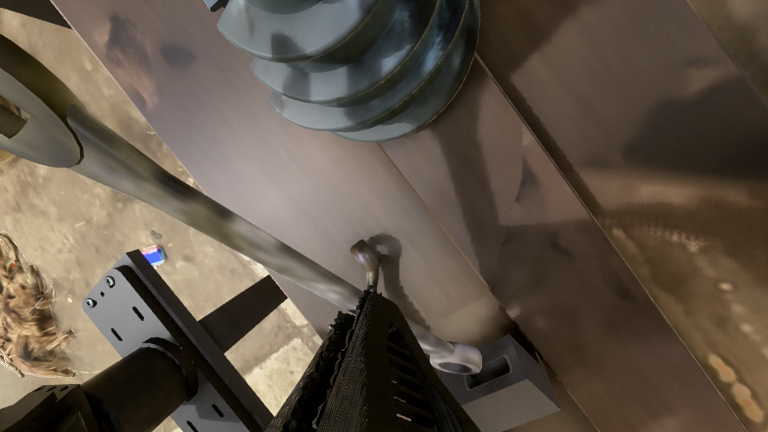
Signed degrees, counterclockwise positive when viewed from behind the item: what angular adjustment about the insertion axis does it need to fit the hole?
+21.3
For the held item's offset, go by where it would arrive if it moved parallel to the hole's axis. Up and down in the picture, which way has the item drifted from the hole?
Down
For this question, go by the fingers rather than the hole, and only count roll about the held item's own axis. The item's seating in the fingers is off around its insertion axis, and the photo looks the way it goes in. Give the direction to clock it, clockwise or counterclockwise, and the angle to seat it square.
counterclockwise, 22.6°
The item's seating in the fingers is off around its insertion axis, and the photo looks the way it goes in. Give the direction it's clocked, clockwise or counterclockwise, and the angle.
clockwise, 22.6°
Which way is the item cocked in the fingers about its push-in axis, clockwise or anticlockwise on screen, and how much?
clockwise, 22.6°
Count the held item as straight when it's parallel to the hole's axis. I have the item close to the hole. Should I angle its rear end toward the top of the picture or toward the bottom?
Top
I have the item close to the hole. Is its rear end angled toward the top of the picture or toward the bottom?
Bottom
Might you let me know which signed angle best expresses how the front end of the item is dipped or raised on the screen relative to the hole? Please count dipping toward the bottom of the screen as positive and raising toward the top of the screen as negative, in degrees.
-6.2°
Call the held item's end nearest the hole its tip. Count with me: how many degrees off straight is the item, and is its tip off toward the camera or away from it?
3.4 degrees, away from the camera.
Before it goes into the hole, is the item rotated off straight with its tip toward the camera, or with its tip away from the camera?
It's rotated with its tip away from the camera.
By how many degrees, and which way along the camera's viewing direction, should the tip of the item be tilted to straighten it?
3.4° toward the camera
